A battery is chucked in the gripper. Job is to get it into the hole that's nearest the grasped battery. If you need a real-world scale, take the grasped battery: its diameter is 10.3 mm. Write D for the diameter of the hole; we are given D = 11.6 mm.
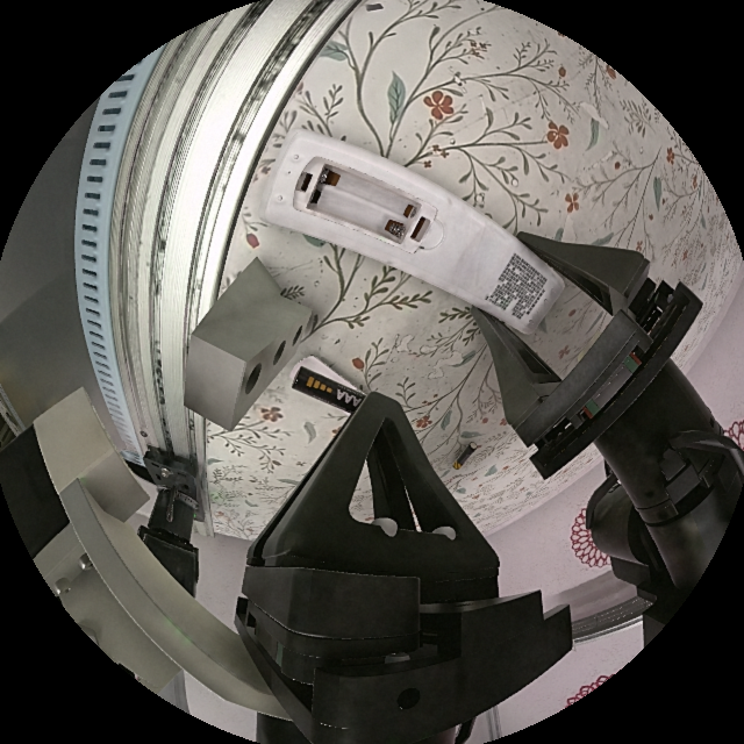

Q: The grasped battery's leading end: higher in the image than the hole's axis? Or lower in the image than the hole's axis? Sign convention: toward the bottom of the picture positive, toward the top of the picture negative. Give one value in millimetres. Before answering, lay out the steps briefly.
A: Leading end at [295, 376], hole at [279, 352]
Gap along the axis ≈ 10.2 mm
Pushed straight in, it lands at [273, 366]
Its miss has a component of 14.6 px toward the bottom of the picture
Scale that way ≈ 2.41 px/mm
Offset = 14.6 / 2.41 = 6.1 mm
=> 6.1

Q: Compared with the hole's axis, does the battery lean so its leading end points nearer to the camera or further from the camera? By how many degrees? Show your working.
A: If it were straight, the battery would be seen about 83° from end-on
It's seen about 94° from end-on
Its rear end leans 94 - 83 = 11° further from the camera, so its leading end points nearer to the camera
=> nearer, 11°

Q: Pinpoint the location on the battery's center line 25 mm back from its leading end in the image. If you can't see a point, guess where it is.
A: [348, 399]

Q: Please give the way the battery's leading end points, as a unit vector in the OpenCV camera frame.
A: [-0.85, -0.41, -0.32]

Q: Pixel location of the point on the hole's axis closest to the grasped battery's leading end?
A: [301, 363]

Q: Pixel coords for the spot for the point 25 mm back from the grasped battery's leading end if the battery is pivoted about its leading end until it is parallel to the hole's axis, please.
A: [350, 401]
